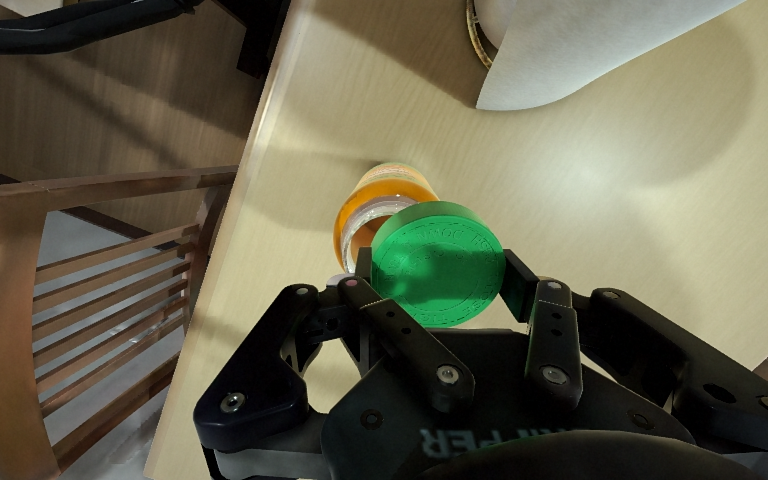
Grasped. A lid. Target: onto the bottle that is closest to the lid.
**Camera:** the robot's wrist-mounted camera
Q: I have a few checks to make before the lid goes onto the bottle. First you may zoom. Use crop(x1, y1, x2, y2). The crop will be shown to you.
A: crop(280, 130, 550, 400)
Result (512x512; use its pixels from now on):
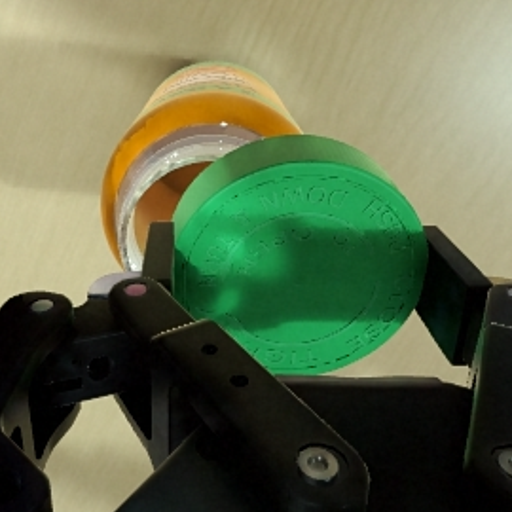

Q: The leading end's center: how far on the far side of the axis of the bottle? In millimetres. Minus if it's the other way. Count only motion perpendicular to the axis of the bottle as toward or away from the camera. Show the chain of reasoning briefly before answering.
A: Leading end at (286, 246), bottle at (213, 246)
Gap along the axis ≈ 16.8 mm
Pushed straight on, it lands at (280, 226)
Its miss has a component of 8.9 px nearer to the camera
Scale that way ≈ 2.85 px/mm
Offset = 8.9 / 2.85 = 3.1 mm
Final answer: -3.1

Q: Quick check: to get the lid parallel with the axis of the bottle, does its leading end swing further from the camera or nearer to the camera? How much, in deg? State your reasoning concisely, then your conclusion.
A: Leading end at (286, 246)
10 mm back along its center line: (292, 265)
If it were straight, that would be at (291, 260)
The difference has a component of 5.1 px further from the camera
At about 3.26 px/mm, that's 5.1 / 3.26 = 1.6 mm
Its back end leans asin(1.6 / 10) = 9° that way, so its leading end points nearer to the camera
Final answer: 9° further

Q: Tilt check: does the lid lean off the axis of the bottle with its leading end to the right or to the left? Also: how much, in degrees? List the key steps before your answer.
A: Leading end at (286, 246)
10 mm back along its center line: (292, 265)
If it were straight, that would be at (291, 260)
The difference has a component of 0.8 px to the right
At about 3.61 px/mm, that's 0.8 / 3.61 = 0.2 mm
Its back end leans asin(0.2 / 10) = 1° that way, so its leading end points to the left
Final answer: 1° left

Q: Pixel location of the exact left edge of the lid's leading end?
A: (170, 267)

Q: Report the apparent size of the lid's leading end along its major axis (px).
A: 240

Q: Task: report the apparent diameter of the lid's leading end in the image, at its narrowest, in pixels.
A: 201

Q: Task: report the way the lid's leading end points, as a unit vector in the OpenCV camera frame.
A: [-0.03, -0.46, 0.89]

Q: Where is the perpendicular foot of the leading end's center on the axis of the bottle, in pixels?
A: (213, 268)
